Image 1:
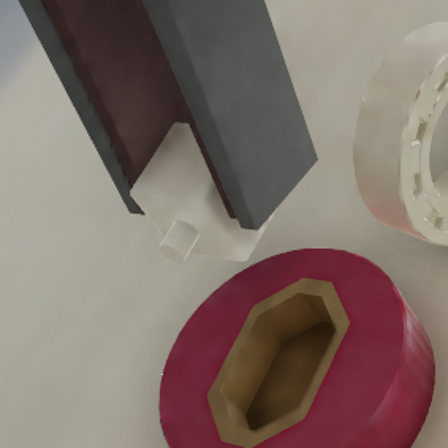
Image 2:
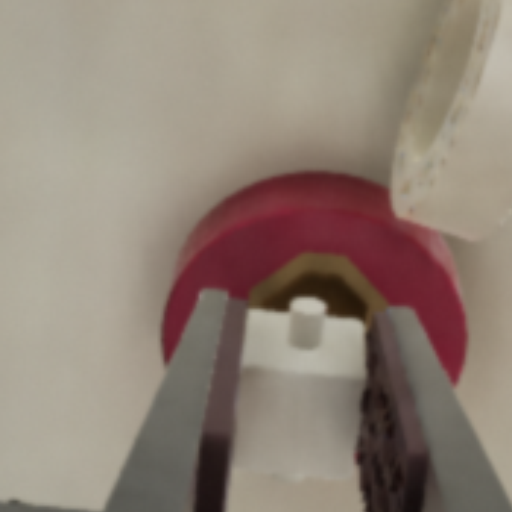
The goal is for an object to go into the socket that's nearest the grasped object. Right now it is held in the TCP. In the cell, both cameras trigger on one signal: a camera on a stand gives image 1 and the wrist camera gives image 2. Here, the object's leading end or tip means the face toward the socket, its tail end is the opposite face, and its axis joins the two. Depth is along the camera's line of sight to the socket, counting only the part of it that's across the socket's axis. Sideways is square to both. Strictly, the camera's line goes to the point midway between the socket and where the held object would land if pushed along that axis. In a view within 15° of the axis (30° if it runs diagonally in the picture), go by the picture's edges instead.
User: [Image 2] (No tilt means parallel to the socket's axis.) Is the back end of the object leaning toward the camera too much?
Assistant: Yes
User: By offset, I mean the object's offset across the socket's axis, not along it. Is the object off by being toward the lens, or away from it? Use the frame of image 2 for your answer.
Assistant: Toward the lens, 13.5 mm.
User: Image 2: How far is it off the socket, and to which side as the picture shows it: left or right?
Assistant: 2.1 mm to the left
